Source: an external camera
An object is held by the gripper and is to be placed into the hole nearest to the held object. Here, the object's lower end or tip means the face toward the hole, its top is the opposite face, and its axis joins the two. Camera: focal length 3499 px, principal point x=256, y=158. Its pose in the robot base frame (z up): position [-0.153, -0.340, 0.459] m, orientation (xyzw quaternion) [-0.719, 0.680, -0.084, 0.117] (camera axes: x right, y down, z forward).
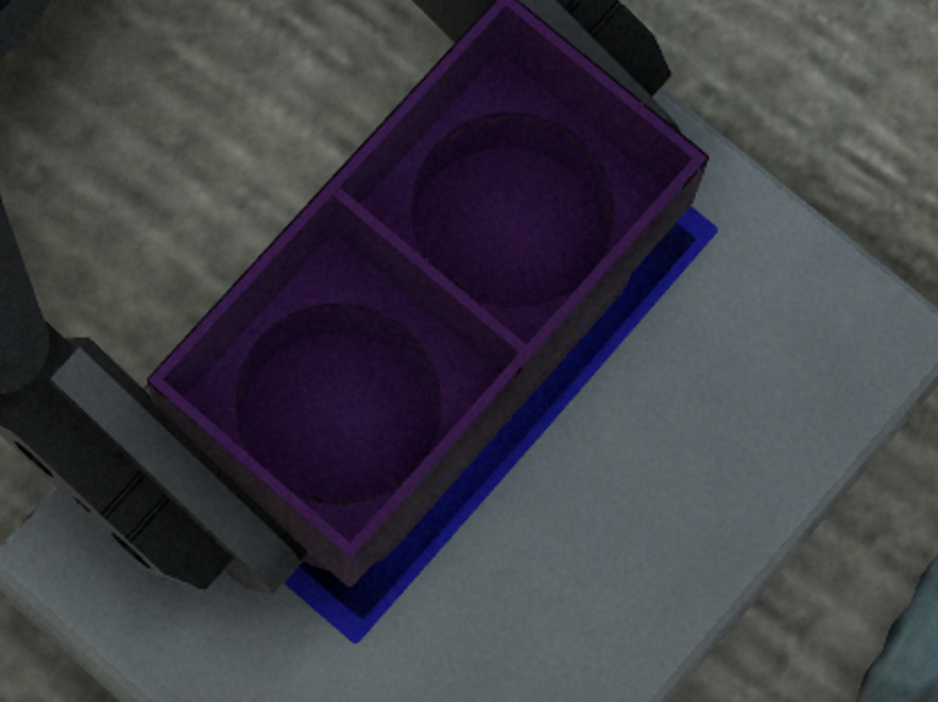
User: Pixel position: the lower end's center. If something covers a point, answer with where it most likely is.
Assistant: x=421, y=348
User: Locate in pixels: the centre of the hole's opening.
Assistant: x=432, y=343
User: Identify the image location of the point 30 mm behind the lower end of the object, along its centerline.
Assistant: x=427, y=288
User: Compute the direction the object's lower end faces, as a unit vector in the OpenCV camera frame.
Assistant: [0.02, 0.29, 0.96]
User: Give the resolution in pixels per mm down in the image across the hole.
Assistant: 7.8
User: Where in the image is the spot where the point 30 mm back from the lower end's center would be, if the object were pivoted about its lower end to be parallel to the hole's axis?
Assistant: x=423, y=289
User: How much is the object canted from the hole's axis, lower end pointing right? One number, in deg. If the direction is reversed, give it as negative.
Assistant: -1.0
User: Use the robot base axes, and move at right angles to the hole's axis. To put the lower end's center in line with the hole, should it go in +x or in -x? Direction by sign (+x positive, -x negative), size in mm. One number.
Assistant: 0.9
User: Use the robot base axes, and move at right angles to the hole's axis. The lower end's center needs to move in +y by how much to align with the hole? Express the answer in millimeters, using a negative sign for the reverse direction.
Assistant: -1.3
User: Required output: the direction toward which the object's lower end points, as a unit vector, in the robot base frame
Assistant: [-0.01, 0.02, -1.00]
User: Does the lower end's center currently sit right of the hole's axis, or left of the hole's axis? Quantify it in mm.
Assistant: Left, 1.4 mm
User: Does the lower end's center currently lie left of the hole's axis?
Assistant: Yes
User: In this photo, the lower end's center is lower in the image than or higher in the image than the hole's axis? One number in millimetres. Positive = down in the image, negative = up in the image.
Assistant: 0.9
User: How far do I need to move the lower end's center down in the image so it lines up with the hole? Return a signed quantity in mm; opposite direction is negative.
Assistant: -0.9
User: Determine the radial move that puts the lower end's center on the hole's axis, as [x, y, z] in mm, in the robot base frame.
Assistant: [0.9, -1.3, 0.0]
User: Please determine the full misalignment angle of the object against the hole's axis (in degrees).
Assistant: 1.1°
